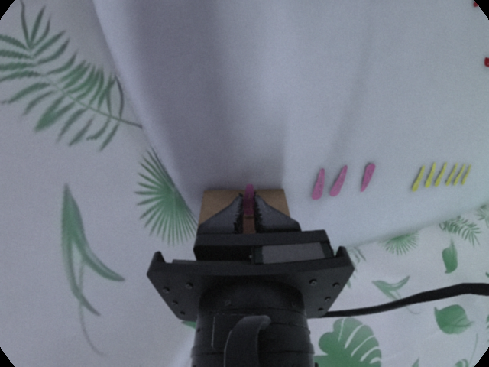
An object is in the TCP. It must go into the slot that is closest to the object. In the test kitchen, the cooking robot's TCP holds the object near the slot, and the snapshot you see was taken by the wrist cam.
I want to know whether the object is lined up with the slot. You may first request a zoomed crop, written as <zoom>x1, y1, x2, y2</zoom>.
<zoom>210, 140, 310, 240</zoom>
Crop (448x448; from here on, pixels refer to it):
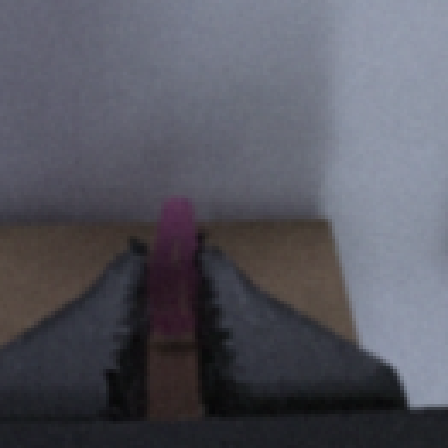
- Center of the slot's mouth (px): (170, 348)
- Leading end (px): (171, 334)
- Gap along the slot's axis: 2.0 mm
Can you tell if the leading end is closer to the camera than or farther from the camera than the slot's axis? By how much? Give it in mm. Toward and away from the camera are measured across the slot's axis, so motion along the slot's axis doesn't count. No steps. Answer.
2.2 mm farther
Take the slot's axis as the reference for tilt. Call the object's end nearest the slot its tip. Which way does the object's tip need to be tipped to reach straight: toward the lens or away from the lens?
Toward the lens, by 10°.
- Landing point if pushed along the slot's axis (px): (171, 340)
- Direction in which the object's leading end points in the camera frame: [-0.01, 0.64, 0.77]
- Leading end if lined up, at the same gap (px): (170, 342)
